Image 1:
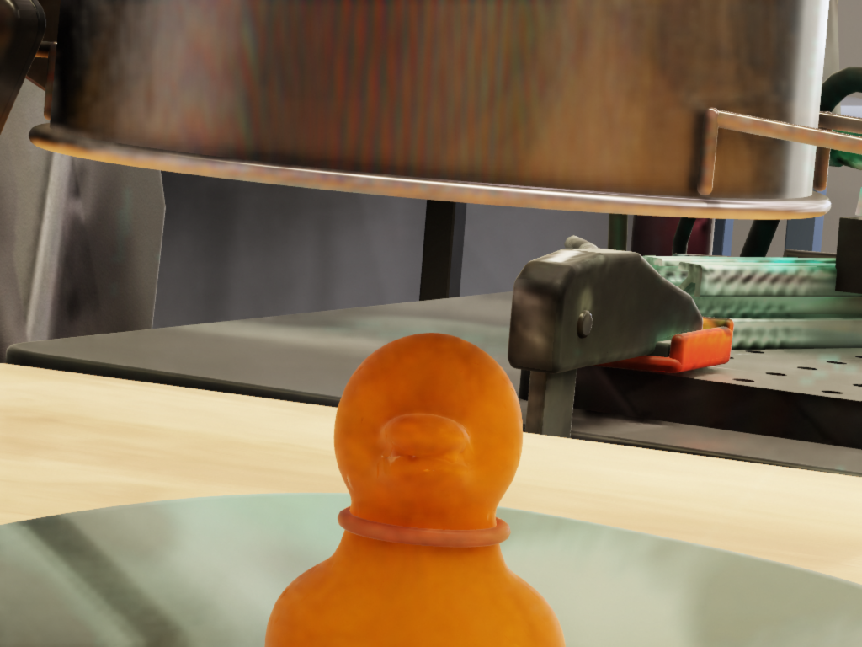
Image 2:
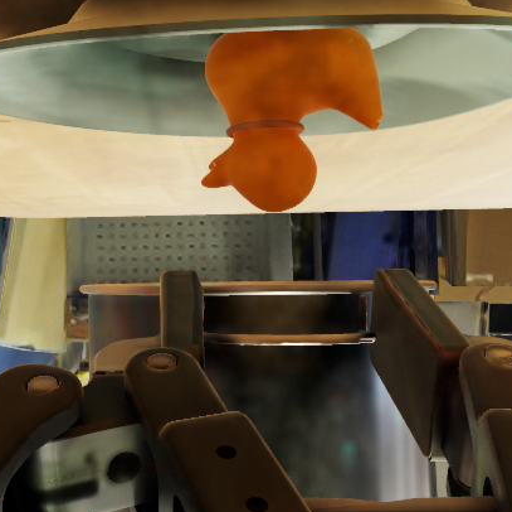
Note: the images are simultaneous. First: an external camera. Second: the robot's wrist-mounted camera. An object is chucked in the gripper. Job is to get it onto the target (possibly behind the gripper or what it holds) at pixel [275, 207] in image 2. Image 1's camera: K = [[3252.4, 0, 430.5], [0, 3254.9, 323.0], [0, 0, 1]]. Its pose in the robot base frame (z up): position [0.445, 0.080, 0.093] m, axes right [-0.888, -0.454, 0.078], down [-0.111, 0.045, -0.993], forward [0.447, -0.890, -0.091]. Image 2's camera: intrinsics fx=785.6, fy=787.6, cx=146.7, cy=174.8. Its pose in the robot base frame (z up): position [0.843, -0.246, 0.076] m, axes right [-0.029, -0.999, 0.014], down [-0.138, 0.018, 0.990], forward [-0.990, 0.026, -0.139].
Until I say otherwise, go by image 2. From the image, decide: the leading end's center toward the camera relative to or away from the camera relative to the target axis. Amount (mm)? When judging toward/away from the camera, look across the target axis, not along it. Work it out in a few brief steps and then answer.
Image 2: leading end at (252, 282), target at (275, 207)
Image 1: leading end at (428, 178), target at (435, 343)
Let g be the gap along the axis, d the offset away from image 2's camera, and s the offset to the right in image 2
s ≈ -7.0 mm
In image 2 it looks 20.4 mm out along the axis: 1.0 g + 0.09 d = 20.4
In image 1 it looks -2.3 mm across the axis (right is positive): 0.94 d + 0.34 s = -2.3
Solving: g = 20.4 mm, d = 0.1 mm
Answer: away, 0.1 mm
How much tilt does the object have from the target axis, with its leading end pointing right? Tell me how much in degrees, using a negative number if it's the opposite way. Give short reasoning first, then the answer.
Leading end at (252, 282)
30 mm back along its center line: (256, 393)
If it were straight, that would be at (256, 393)
The difference has a component of 0.0 px left
At about 3.71 px/mm, that's 0.0 / 3.71 = 0.0 mm
Its tail end leans asin(0.0 / 30) = 0° that way
Answer: 0
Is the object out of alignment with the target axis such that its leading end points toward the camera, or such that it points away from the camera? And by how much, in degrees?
0°
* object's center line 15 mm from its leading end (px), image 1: (439, 53)
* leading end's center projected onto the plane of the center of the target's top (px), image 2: (250, 208)
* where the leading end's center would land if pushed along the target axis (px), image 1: (415, 346)
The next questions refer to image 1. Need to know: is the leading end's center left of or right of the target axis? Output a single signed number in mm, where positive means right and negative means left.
-2.3
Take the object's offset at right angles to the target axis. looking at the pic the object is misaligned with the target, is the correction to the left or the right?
to the right
